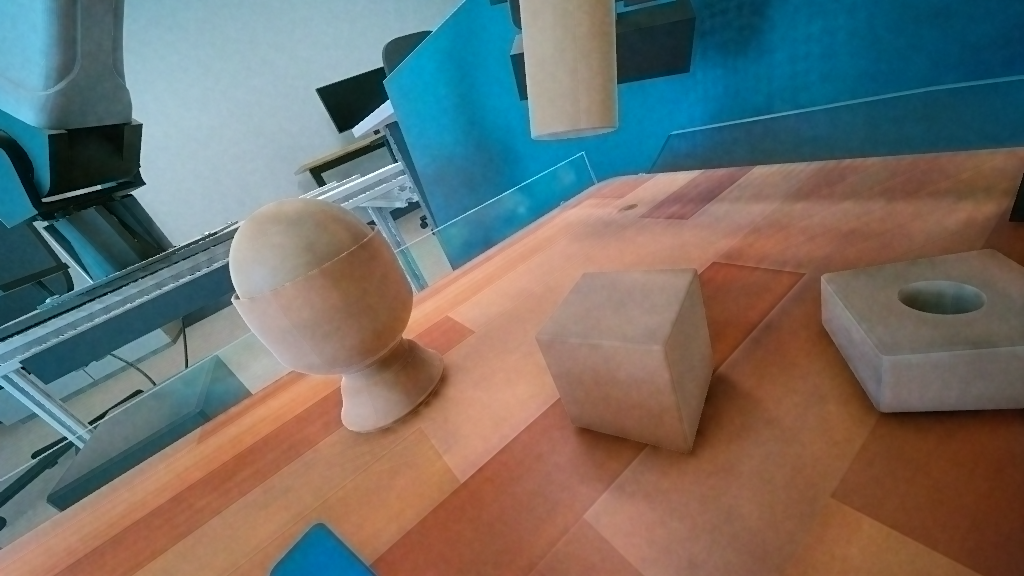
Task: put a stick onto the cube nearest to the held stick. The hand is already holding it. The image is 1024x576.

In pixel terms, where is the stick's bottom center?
(574, 134)
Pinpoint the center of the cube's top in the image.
(614, 301)
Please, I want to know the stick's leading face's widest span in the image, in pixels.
87 px
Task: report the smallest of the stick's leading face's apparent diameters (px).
7 px
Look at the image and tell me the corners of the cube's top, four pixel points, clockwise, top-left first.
(583, 271), (697, 266), (664, 348), (532, 336)
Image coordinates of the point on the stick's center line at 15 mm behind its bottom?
(569, 40)
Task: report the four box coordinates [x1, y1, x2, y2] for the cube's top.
[532, 266, 697, 348]
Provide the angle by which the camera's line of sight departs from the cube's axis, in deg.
58.2°
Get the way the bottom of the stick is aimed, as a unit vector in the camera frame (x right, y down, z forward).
[0.10, 0.95, 0.29]
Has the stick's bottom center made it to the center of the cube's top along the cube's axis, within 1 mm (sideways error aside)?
no
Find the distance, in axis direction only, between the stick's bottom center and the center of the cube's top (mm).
38 mm
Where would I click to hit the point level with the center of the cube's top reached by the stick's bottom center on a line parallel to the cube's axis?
(623, 304)
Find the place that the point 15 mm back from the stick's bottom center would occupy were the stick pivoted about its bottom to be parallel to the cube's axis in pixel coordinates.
(547, 43)
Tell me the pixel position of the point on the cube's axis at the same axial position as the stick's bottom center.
(565, 136)
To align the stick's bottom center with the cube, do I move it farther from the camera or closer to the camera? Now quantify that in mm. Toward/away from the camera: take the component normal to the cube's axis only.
farther, 2 mm
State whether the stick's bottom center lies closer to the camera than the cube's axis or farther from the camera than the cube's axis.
closer
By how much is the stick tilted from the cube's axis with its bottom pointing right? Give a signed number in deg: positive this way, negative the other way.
-13.9
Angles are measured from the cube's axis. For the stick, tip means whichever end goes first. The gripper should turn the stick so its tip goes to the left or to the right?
So the tip goes to the right.
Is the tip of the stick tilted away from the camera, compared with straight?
No
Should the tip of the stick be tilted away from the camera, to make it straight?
Yes
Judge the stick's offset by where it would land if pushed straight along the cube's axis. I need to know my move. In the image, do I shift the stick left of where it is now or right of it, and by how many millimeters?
Left of it, 2 mm
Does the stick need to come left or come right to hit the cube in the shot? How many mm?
Left, 2 mm
